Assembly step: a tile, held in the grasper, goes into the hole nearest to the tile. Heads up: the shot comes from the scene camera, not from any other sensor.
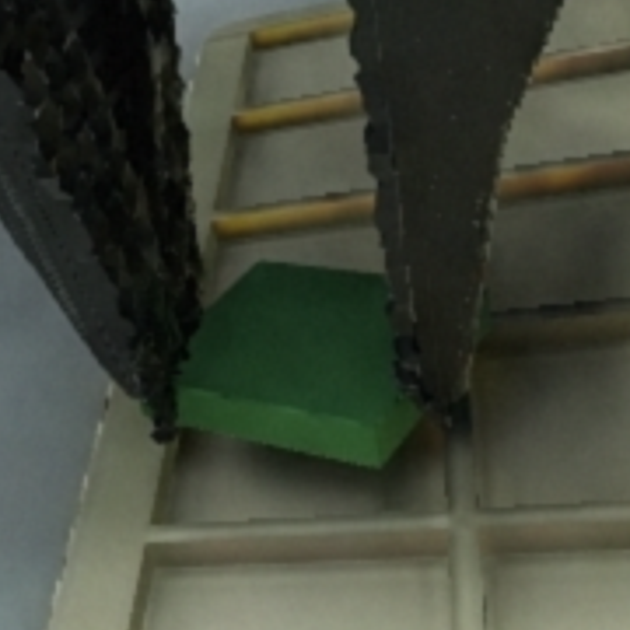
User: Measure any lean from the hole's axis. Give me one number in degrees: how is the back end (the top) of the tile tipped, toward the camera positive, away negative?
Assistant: -5°
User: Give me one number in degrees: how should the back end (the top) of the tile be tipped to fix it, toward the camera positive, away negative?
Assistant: +5°
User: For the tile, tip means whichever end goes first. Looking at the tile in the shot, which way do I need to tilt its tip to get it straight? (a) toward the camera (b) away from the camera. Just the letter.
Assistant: b
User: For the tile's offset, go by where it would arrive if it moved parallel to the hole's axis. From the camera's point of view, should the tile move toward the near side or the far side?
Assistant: Toward the near side.
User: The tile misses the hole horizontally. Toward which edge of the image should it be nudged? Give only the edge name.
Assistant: left
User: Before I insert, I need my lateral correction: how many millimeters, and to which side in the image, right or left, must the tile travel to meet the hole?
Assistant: 2.6 mm, left
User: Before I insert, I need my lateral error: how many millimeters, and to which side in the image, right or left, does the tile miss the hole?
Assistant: 2.6 mm, right
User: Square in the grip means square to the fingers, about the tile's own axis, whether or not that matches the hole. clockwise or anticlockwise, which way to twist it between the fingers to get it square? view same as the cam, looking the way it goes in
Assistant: anticlockwise
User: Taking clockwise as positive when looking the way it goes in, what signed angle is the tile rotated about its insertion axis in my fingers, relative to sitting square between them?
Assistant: 18°
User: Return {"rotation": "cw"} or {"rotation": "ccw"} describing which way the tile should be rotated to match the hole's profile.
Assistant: {"rotation": "ccw"}
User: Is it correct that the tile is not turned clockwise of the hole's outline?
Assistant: No
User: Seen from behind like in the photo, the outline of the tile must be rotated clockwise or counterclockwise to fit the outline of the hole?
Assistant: counterclockwise
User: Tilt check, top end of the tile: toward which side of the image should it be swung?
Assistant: Left
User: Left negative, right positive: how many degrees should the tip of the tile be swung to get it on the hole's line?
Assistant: 3°
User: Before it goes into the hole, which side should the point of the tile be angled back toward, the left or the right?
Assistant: It should be angled back toward the right.
